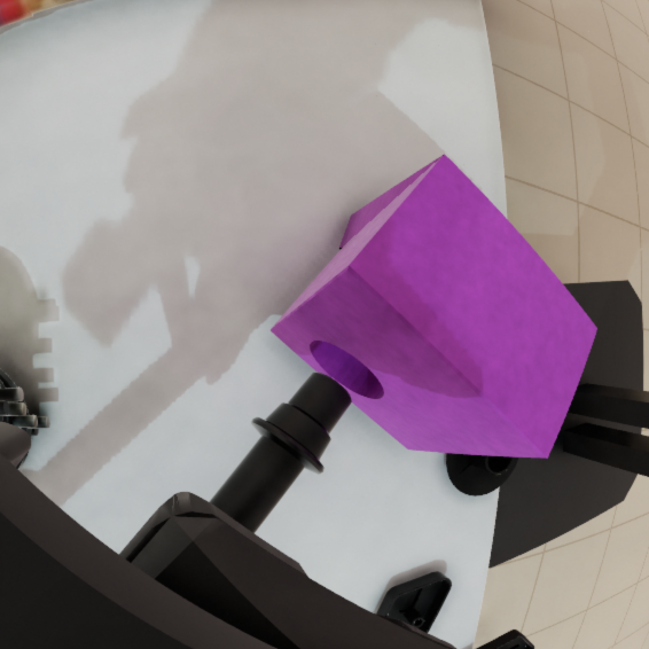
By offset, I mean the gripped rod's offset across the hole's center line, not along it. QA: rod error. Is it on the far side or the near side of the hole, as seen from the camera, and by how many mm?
Near side, 17.0 mm

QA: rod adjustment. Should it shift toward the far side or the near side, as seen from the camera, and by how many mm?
Far side, 17.0 mm

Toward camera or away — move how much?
17.0 mm away from the camera.
